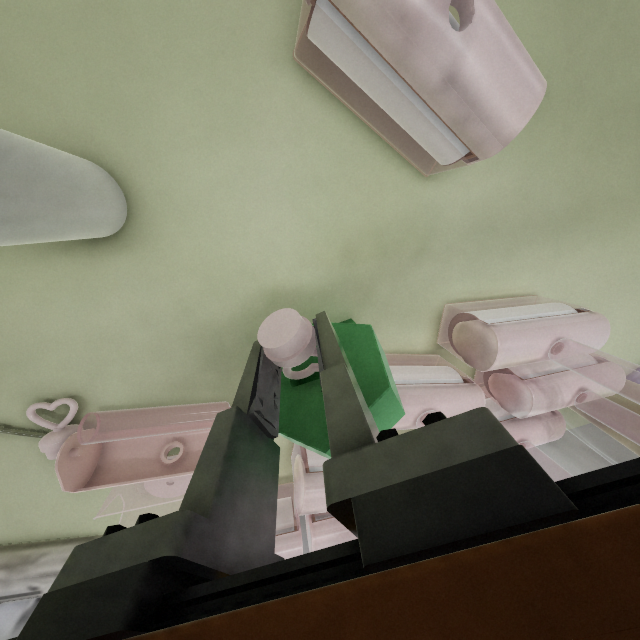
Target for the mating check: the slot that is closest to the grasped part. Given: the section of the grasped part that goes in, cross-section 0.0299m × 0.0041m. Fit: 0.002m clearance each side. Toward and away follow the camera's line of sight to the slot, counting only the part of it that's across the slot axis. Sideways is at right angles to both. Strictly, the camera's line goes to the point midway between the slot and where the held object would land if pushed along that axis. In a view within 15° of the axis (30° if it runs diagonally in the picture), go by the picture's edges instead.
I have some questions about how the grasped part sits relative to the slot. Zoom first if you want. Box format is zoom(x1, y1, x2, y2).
zoom(250, 290, 380, 420)
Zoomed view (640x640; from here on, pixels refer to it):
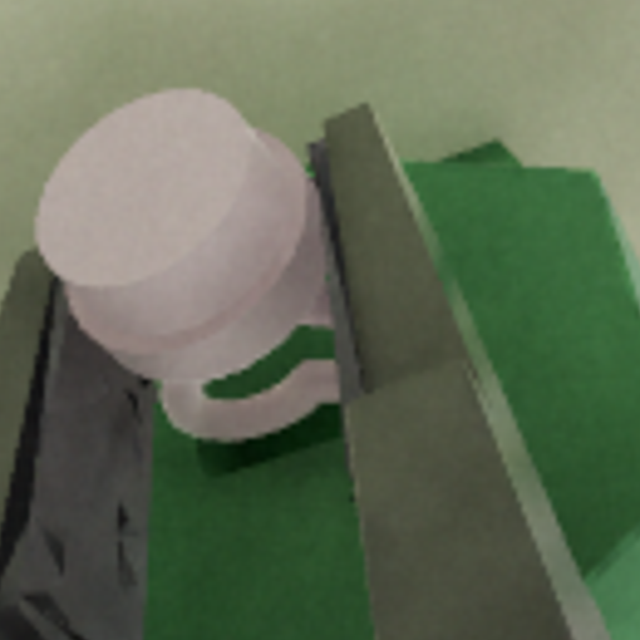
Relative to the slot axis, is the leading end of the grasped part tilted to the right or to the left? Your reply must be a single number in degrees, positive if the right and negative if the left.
-1
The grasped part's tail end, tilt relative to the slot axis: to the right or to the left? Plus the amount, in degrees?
right, 1 deg
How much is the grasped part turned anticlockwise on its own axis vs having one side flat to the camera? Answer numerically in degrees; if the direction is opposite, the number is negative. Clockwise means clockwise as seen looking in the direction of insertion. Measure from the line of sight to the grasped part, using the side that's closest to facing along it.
-30
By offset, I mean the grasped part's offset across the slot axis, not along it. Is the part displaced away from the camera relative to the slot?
No
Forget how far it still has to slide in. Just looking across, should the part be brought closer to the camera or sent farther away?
farther away
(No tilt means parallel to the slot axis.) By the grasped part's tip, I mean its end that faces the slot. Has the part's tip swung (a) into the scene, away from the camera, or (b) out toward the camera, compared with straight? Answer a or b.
a
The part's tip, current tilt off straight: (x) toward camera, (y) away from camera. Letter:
y
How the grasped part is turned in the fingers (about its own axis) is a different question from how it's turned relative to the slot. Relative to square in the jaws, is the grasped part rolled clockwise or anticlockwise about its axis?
clockwise
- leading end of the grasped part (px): (333, 404)
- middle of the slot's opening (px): (336, 404)
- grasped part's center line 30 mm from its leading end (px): (196, 247)
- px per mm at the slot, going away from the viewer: 7.4
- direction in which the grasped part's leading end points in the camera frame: [0.37, 0.59, 0.71]
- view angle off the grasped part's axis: 35 deg
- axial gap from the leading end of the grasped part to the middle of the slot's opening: 2.6 mm
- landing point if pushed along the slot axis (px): (344, 416)
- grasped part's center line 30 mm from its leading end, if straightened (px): (177, 234)
